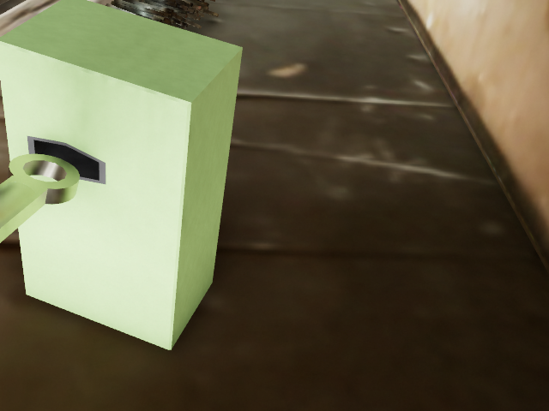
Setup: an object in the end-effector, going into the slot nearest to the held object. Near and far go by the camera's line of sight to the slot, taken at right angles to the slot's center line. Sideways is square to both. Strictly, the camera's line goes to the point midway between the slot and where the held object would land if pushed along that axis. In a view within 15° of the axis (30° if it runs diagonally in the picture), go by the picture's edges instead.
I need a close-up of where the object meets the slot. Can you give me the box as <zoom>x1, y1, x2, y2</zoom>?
<zoom>0, 120, 150, 270</zoom>
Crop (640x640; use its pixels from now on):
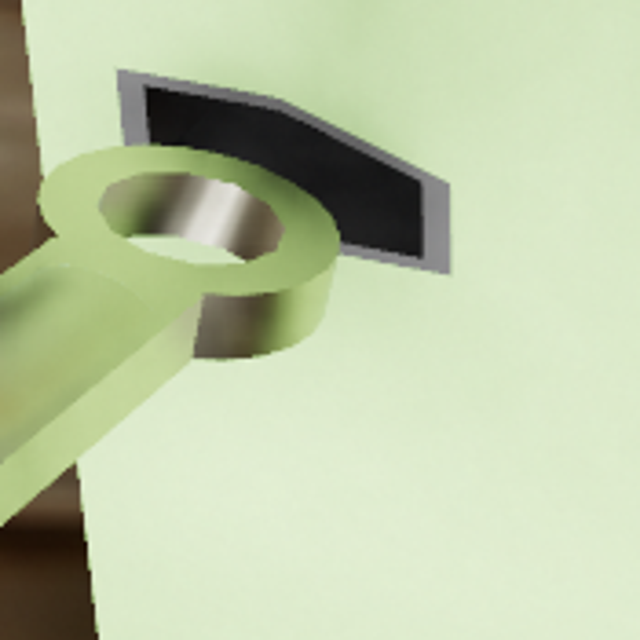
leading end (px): x=252, y=197
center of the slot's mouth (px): x=283, y=172
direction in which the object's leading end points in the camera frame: [0.18, -0.41, 0.89]
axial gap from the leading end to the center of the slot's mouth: 3.5 mm
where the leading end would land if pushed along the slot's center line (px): x=284, y=167
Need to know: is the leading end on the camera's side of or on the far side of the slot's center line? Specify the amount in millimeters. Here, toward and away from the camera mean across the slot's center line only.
0.4 mm to the camera's side
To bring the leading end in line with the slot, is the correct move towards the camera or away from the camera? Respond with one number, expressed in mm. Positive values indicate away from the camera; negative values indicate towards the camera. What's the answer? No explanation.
0.4
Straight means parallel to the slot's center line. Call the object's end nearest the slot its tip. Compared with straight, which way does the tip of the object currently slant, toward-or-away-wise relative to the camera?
Away from the camera
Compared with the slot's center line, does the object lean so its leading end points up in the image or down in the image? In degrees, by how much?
3 degrees down
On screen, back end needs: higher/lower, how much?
Lower, 3°
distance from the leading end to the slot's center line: 0.4 mm
